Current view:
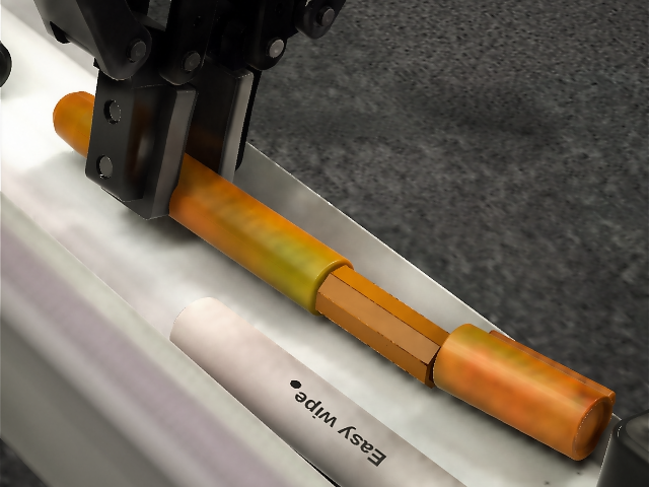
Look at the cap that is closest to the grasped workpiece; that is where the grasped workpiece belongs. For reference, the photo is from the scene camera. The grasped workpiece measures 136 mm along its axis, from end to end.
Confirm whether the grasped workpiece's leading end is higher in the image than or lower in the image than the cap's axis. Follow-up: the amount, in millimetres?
lower, 2.7 mm
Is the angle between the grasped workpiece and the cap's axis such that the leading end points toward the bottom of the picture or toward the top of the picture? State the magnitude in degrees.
down, 5°
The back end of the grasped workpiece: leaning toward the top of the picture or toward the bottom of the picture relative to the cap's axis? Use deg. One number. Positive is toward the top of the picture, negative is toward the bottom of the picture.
5
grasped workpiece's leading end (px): [444, 363]
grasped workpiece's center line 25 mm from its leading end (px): [366, 311]
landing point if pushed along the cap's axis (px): [452, 367]
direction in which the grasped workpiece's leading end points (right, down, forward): [0.71, 0.46, -0.53]
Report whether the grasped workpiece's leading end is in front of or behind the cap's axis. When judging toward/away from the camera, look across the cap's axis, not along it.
behind
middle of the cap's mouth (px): [454, 355]
